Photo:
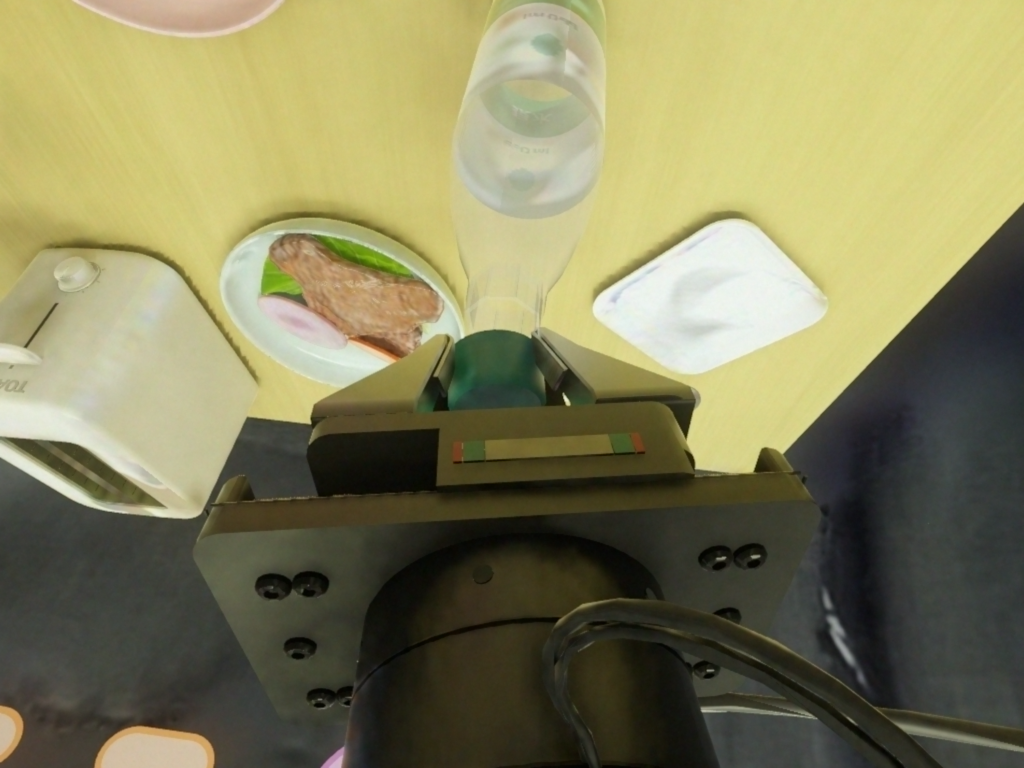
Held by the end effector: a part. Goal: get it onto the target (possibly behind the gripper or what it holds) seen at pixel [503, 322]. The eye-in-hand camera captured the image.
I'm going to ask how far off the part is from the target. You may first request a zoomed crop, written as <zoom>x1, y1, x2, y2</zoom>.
<zoom>390, 250, 560, 420</zoom>
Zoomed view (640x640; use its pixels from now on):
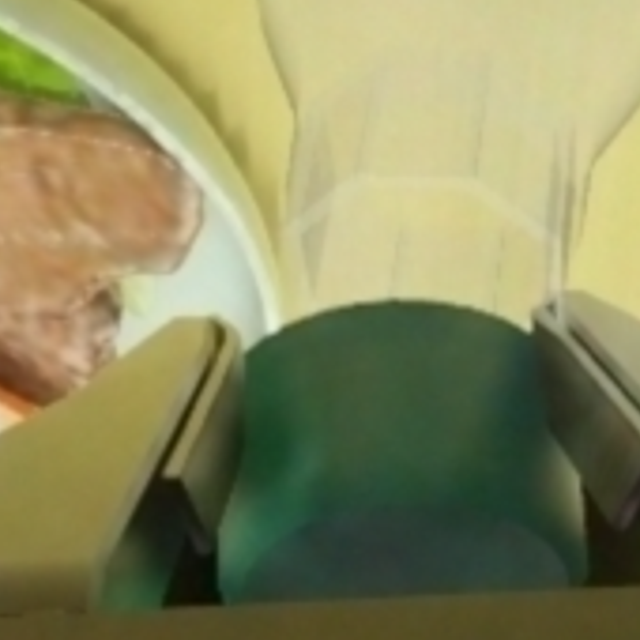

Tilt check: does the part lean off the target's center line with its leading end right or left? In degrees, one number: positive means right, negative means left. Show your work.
Leading end at (396, 420)
10 mm back along its center line: (400, 513)
If it were straight, that would be at (382, 514)
The difference has a component of 18.0 px right
At about 11.89 px/mm, that's 18.0 / 11.89 = 1.5 mm
Its back end leans asin(1.5 / 10) = 9° that way, so its leading end points left
=> -9

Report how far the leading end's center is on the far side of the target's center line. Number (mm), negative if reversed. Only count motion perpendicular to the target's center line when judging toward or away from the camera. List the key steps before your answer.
Leading end at (396, 420), target at (425, 273)
Gap along the axis ≈ 7.8 mm
Pushed straight on, it lands at (407, 351)
Its miss has a component of 79.8 px away from the camera
Scale that way ≈ 7.38 px/mm
Offset = 79.8 / 7.38 = 10.8 mm
=> 10.8

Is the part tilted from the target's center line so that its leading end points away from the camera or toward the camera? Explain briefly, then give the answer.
If it were straight, the part would be seen about 53° from end-on
It's seen about 52° from end-on
Its back end leans 53 - 52 = 1° toward the camera, so its leading end points away from the camera
=> Away

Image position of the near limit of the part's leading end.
(413, 297)

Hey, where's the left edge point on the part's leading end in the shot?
(211, 414)

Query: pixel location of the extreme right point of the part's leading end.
(578, 426)

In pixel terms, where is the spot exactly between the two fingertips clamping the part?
(392, 385)

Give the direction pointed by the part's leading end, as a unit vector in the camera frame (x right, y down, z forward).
[-0.05, -0.81, 0.59]
